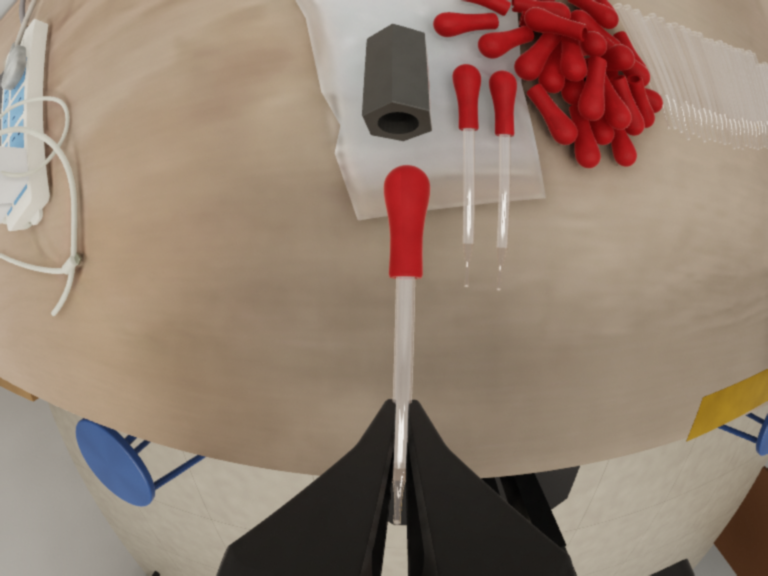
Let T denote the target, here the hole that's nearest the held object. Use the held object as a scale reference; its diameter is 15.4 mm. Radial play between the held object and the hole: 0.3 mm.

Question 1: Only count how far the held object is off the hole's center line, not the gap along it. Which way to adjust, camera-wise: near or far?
Far.

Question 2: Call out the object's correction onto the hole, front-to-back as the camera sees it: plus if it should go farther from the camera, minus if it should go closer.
+9.5 mm

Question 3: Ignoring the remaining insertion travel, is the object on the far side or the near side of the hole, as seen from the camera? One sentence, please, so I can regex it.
It is on the near side.

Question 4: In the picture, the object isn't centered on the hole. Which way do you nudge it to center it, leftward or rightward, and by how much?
Leftward, 3.2 mm

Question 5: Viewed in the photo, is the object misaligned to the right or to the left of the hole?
Right

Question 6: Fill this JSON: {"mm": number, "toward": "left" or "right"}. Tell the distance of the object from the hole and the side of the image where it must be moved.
{"mm": 3.2, "toward": "left"}
